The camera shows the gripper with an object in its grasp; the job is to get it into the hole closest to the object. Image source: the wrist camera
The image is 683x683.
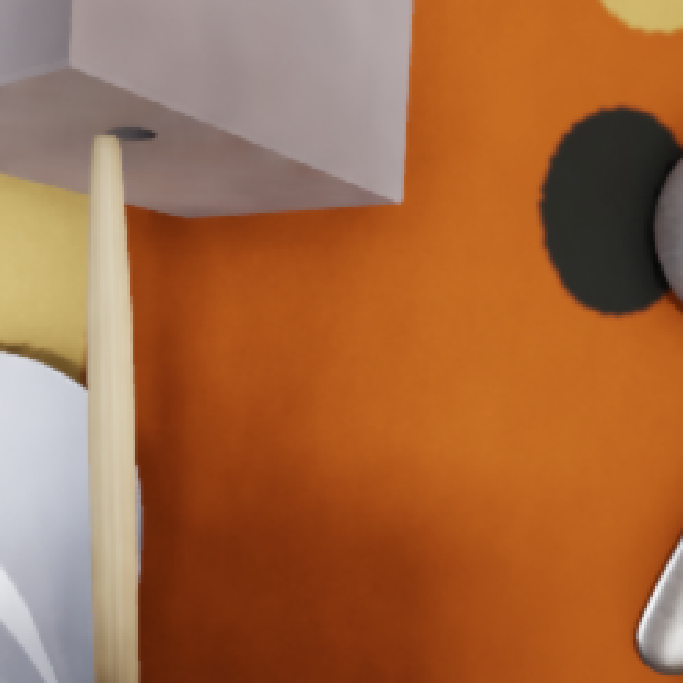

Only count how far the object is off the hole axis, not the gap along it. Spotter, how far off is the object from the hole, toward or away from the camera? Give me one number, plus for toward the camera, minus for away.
+2 mm
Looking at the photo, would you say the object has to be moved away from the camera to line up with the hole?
Yes
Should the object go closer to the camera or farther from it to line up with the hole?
Farther
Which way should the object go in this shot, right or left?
It should go right.
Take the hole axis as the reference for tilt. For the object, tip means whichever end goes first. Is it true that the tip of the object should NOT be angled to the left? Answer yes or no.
yes
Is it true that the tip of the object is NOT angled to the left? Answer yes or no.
no
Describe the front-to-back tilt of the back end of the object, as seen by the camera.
Leaning away from the camera
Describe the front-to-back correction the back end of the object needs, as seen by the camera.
Leaning toward the camera
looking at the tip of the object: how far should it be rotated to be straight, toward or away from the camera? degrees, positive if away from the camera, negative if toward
+15°
